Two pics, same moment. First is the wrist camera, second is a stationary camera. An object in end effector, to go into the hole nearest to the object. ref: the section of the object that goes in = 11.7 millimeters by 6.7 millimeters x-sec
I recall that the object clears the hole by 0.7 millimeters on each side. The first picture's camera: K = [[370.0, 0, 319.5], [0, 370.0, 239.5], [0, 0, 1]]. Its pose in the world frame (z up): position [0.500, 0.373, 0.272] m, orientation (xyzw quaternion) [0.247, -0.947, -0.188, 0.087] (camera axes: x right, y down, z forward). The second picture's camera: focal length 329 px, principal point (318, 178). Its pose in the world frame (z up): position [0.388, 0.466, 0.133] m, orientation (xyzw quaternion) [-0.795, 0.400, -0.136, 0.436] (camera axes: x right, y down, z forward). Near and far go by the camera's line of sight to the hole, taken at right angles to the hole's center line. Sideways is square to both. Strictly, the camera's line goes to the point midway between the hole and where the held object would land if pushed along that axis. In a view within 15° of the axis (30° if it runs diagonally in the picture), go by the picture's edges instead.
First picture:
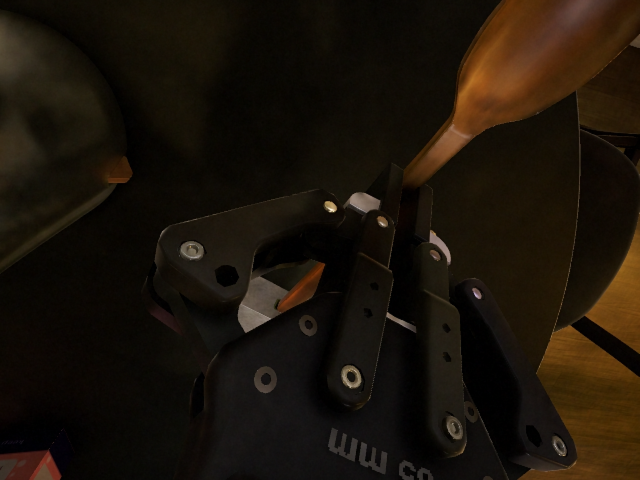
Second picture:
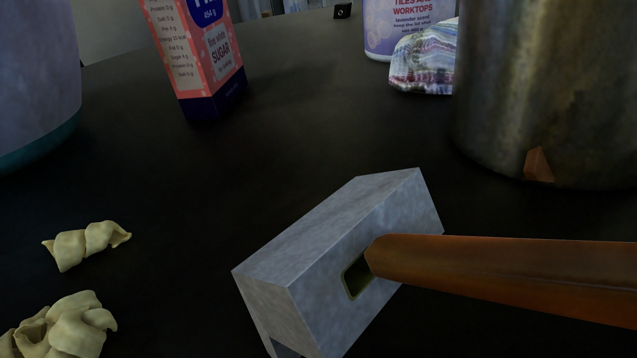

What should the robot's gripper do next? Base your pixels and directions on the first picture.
Twist the object 6.4° clockwise, as seen from its rear end. Move the object 6.1 mm away from the camera. Then slide it straight in.
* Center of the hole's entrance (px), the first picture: (284, 307)
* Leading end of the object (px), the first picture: (283, 310)
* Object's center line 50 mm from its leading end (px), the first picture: (318, 273)
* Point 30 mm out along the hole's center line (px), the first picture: (303, 288)
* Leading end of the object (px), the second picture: (373, 253)
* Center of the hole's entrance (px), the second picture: (361, 272)
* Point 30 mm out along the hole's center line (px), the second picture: (461, 290)
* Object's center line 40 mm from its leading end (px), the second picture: (544, 275)
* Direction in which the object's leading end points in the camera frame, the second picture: [-0.62, 0.08, 0.78]
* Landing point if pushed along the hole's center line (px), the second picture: (357, 251)
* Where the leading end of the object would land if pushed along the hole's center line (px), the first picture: (279, 313)
